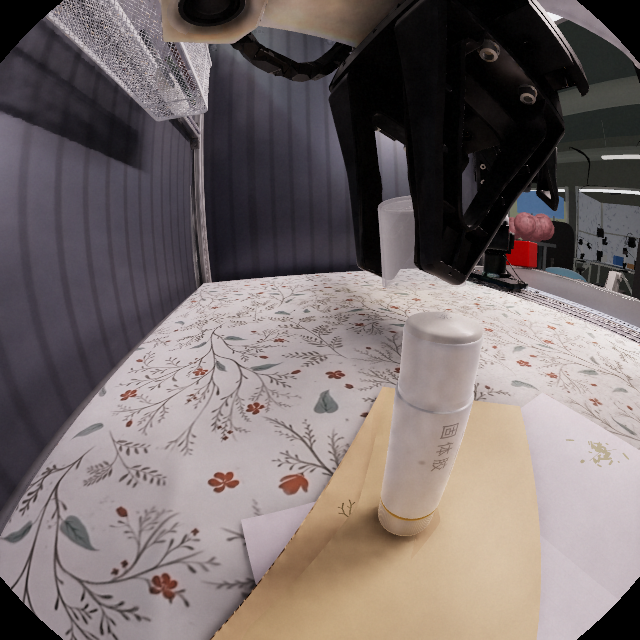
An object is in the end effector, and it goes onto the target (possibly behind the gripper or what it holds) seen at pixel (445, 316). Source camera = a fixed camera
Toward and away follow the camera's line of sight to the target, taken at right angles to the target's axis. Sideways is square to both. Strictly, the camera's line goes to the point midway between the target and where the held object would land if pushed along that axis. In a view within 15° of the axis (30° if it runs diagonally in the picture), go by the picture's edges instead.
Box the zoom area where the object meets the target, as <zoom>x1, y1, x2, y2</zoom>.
<zoom>360, 220, 520, 380</zoom>
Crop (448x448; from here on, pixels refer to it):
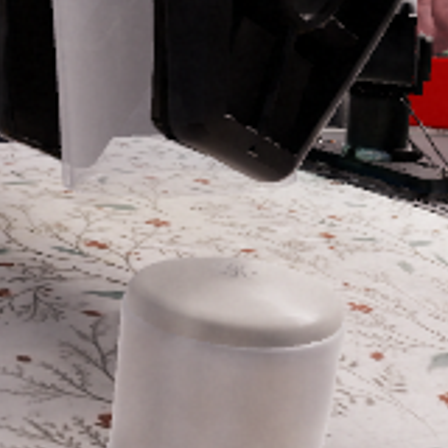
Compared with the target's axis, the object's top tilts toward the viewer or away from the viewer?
Away
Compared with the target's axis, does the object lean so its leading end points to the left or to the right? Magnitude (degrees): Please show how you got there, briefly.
Leading end at (179,181)
10 mm back along its center line: (175,90)
If it were straight, that would be at (183,90)
The difference has a component of 8.3 px to the left
At about 9.11 px/mm, that's 8.3 / 9.11 = 0.9 mm
Its top leans asin(0.9 / 10) = 5° that way, so its leading end points to the right
So: Right, 5 degrees
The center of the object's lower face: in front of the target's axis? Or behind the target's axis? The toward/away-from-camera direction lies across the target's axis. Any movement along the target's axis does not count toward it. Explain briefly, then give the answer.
Leading end at (179,181), target at (238,270)
Gap along the axis ≈ 6.8 mm
Pushed straight on, it lands at (176,241)
Its miss has a component of 23.1 px away from the viewer
Scale that way ≈ 2.53 px/mm
Offset = 23.1 / 2.53 = 9.1 mm
So: Behind
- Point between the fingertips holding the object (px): (125,136)
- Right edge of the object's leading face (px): (296,180)
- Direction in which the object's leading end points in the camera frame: [0.09, 0.97, 0.21]
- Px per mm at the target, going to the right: 9.7
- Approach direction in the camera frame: [0.03, 0.95, 0.31]
